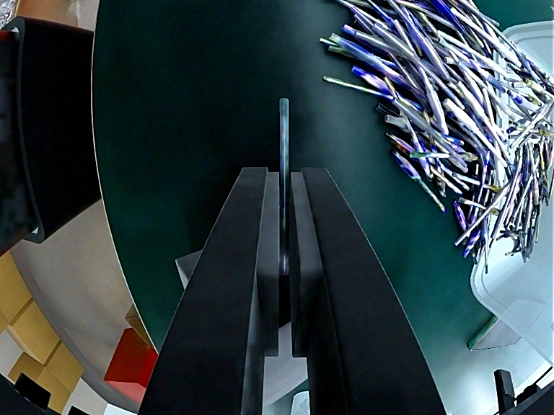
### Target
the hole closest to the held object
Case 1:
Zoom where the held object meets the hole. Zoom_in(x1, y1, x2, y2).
zoom_in(180, 180, 330, 330)
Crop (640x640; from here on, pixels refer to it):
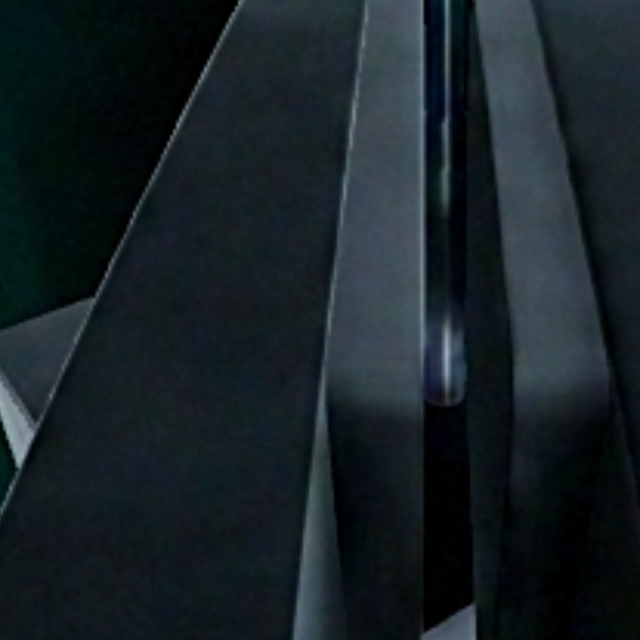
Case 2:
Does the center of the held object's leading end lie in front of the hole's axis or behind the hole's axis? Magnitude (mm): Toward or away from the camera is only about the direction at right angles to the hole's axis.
7.3 mm behind
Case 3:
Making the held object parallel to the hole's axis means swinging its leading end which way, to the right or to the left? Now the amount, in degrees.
2° right
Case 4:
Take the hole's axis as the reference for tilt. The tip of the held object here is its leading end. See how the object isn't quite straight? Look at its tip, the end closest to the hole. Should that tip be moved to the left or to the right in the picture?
Right
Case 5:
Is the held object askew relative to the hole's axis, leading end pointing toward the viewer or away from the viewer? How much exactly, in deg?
7° toward
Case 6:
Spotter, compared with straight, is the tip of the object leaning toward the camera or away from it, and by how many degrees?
Toward the camera, 7°
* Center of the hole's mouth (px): x=445, y=485
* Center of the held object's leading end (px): x=443, y=397
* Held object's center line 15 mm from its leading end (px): x=444, y=208
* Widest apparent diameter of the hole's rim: 78 px
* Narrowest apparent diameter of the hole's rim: 53 px
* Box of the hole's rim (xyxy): [406, 459, 484, 513]
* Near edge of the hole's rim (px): x=445, y=513
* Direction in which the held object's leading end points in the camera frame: [0.01, 0.96, 0.29]
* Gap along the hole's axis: 2.0 mm
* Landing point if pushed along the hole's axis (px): x=443, y=418
